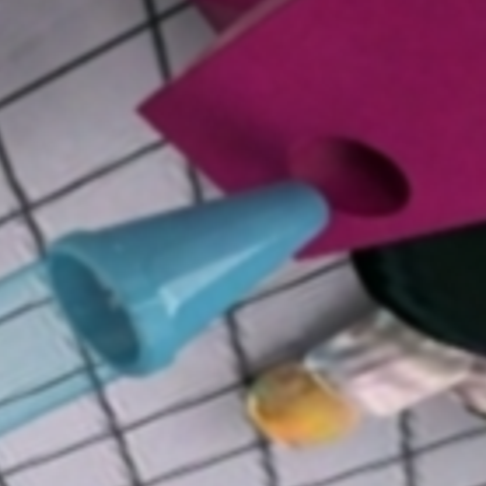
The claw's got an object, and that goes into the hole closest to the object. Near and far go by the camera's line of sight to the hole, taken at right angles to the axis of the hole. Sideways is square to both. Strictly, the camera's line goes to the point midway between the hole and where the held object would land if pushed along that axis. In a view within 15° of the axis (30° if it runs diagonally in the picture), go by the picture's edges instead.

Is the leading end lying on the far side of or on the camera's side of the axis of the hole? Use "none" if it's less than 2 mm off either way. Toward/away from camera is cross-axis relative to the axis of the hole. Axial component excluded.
Far side
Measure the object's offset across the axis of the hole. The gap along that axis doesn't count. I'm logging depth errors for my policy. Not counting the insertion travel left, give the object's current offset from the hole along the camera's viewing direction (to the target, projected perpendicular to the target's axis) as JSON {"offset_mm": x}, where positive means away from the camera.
{"offset_mm": 4}
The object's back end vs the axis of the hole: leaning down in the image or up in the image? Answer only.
Up
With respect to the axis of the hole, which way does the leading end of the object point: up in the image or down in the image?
Down
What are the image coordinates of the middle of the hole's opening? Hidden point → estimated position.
[345, 177]
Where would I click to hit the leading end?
[306, 203]
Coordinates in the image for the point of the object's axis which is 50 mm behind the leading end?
[74, 318]
